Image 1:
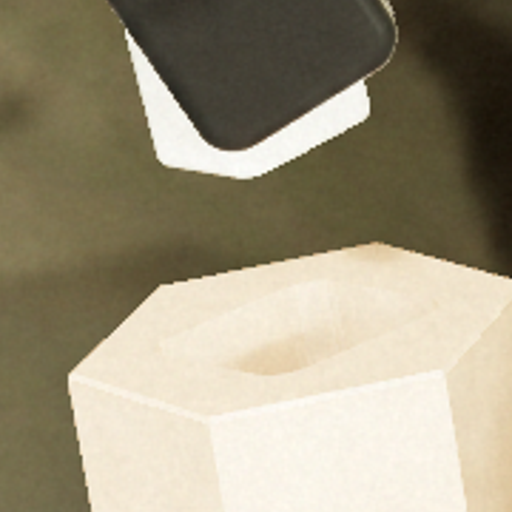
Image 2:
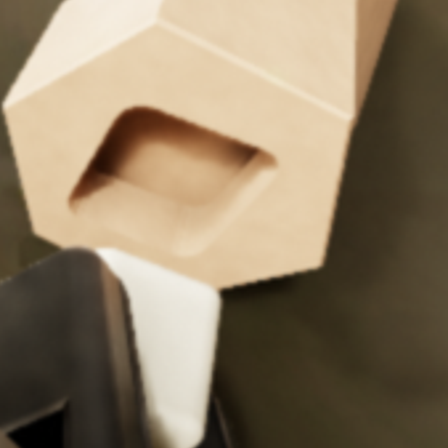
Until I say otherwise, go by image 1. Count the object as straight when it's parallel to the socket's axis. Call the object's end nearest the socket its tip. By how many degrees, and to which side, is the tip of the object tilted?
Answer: 4° to the right
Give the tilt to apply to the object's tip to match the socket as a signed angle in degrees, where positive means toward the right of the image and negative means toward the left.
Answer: -4°
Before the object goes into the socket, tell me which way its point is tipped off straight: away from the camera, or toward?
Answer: Away
